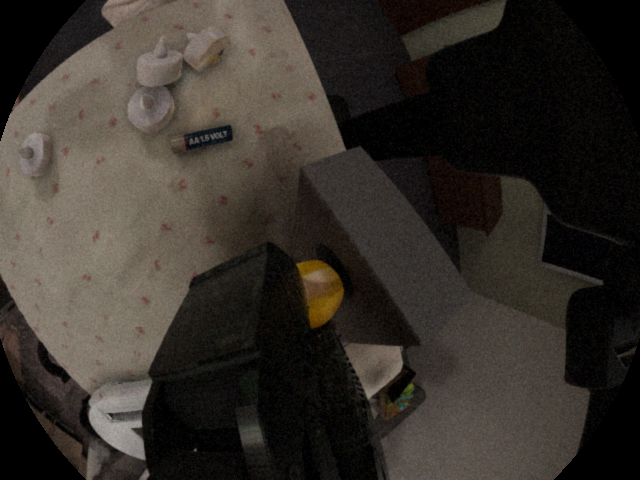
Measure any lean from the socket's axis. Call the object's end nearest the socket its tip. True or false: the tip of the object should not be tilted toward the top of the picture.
True

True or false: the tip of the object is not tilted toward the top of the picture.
False

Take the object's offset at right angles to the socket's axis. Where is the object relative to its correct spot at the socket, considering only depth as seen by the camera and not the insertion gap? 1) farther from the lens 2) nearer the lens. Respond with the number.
2

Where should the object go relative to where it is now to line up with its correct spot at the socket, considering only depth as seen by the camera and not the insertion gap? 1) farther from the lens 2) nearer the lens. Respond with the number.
1
